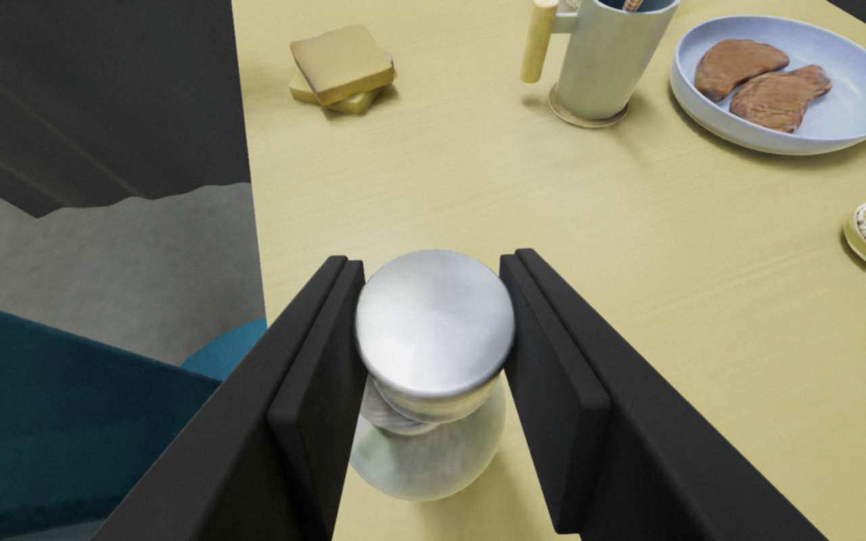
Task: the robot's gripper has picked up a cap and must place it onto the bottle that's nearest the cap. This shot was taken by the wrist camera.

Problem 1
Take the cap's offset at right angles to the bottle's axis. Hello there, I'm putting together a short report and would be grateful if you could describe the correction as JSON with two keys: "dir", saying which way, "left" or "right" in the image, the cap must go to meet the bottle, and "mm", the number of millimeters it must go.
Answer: {"dir": "left", "mm": 7.7}

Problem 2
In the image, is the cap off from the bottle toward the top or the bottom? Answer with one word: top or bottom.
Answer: top

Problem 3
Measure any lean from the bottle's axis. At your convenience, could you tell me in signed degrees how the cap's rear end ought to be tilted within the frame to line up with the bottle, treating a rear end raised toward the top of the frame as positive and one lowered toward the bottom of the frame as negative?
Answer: -6°

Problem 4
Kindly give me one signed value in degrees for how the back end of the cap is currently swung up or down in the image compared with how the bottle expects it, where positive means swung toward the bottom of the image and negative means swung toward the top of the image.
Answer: -6°

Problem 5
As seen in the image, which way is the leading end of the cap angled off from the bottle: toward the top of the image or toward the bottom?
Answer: bottom
